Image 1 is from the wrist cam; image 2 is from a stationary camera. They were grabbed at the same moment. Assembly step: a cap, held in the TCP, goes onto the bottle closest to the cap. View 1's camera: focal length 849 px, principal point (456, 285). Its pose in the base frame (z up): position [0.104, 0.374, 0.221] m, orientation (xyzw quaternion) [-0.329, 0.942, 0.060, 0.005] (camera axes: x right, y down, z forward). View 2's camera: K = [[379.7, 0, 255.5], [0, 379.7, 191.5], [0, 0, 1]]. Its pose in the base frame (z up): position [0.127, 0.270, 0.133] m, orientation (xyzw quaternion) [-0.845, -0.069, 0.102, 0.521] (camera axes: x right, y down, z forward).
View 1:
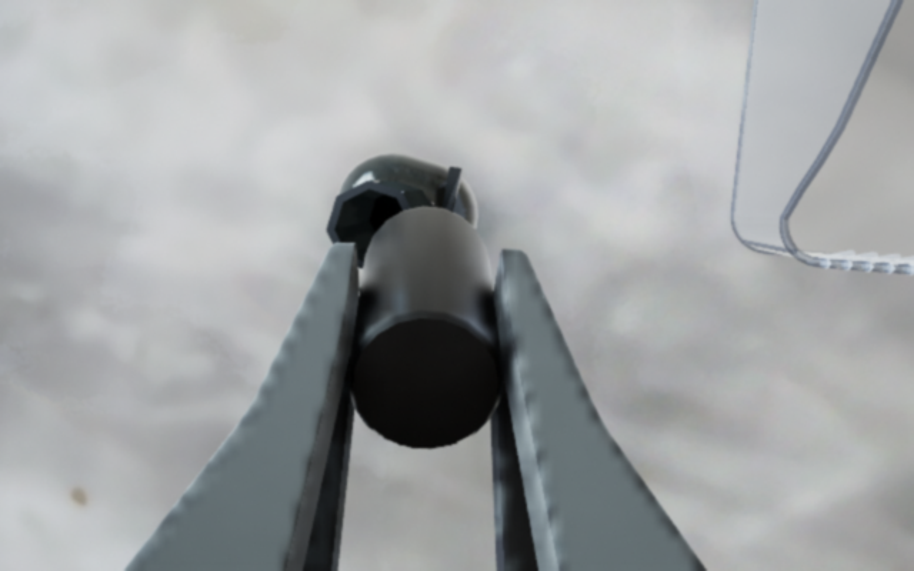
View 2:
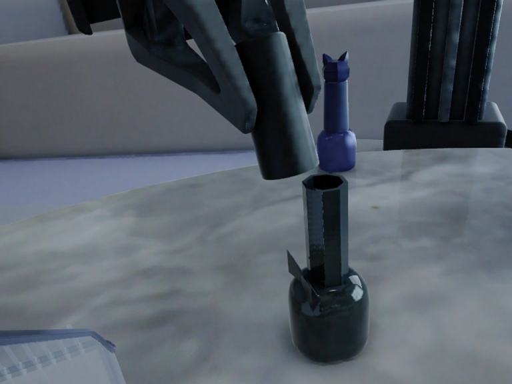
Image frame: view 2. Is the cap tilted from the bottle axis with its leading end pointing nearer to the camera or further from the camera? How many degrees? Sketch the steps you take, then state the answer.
If it were straight, the cap would be seen about 67° from end-on
It's seen about 77° from end-on
Its tail end leans 77 - 67 = 10° further from the camera, so its leading end points nearer to the camera
So: 10 degrees nearer

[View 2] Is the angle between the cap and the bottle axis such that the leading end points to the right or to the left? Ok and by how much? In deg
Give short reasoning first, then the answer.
Leading end at (290, 170)
30 mm back along its center line: (268, 84)
If it were straight, that would be at (284, 82)
The difference has a component of 17.6 px to the left
At about 3.1 px/mm, that's 17.6 / 3.1 = 5.7 mm
Its tail end leans asin(5.7 / 30) = 11° that way, so its leading end points to the right
So: 11 degrees right

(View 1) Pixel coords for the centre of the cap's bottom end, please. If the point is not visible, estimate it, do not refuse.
(427, 265)

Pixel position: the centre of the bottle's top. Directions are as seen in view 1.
(372, 227)

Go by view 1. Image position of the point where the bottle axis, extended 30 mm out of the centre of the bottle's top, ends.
(339, 236)

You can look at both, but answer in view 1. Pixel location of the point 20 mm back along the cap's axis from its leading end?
(426, 310)

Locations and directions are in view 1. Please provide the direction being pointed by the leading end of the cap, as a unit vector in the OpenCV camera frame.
[-0.03, -0.34, 0.94]

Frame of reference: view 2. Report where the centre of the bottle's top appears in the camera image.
(324, 181)

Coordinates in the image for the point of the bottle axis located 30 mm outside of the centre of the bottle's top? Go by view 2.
(322, 95)

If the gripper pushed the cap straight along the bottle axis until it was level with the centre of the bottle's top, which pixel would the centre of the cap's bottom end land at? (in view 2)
(291, 183)

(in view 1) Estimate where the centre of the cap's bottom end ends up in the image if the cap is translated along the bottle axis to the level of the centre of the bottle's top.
(429, 263)

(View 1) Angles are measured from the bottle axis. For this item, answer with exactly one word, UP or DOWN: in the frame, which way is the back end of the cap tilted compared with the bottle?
DOWN

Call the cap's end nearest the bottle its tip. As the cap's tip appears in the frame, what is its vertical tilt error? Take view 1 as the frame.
Tip tilted up

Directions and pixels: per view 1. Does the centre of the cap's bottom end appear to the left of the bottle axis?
No
